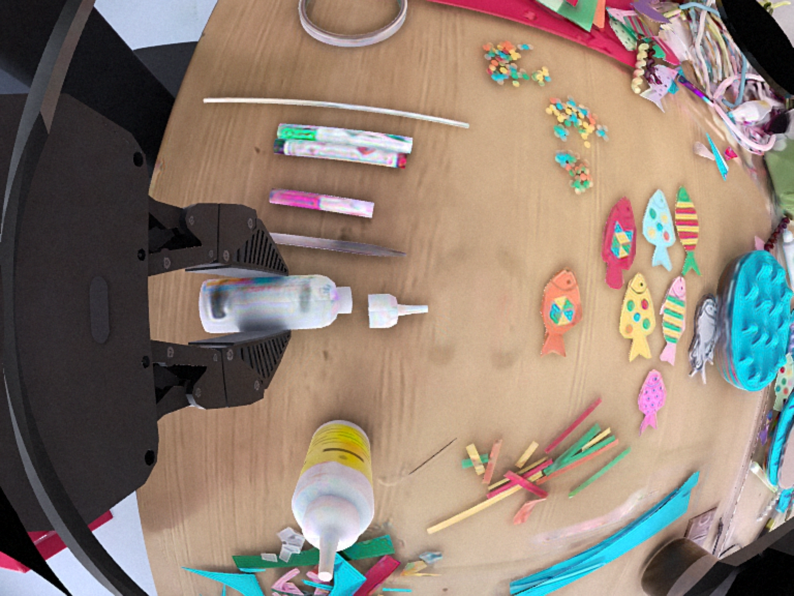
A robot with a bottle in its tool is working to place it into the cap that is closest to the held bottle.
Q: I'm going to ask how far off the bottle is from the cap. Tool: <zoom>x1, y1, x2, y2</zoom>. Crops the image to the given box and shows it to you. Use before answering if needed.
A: <zoom>270, 240, 410, 380</zoom>
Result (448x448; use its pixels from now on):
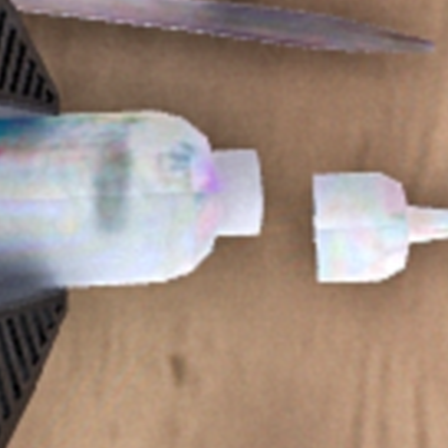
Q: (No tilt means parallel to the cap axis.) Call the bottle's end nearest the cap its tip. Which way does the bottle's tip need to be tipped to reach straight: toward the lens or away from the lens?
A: Toward the lens, by 10°.
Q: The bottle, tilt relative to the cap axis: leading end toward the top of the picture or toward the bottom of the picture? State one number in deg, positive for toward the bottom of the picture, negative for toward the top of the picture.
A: -1
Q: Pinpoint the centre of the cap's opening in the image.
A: [316, 228]
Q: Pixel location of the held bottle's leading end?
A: [255, 191]
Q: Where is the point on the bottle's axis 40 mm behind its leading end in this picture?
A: [38, 202]
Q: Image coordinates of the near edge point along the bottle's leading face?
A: [261, 190]
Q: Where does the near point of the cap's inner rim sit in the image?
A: [317, 229]
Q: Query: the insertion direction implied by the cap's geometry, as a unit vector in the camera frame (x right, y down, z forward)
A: [0.99, -0.04, 0.10]
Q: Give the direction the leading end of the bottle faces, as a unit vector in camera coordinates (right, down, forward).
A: [0.96, -0.04, 0.27]
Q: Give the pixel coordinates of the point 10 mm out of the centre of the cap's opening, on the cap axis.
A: [262, 231]
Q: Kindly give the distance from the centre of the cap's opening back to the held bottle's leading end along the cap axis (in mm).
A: 11 mm
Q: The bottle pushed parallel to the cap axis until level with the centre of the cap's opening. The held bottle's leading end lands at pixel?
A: [314, 189]
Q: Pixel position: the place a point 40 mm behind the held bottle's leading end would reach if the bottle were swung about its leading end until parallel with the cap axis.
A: [43, 200]
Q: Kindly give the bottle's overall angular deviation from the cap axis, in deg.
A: 10°
